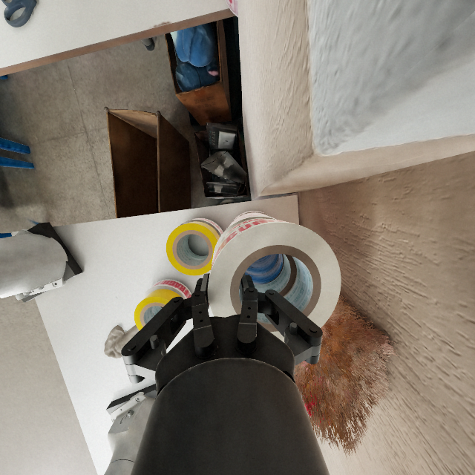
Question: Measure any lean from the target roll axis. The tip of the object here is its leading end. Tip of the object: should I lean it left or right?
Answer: Right.
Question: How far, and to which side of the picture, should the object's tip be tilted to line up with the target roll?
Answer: 7° to the right
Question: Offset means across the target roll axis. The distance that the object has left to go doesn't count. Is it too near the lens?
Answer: Yes
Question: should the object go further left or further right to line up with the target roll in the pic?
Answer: further left
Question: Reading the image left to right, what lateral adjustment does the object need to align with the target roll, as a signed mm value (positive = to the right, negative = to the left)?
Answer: -6 mm
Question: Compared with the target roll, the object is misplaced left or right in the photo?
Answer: Right
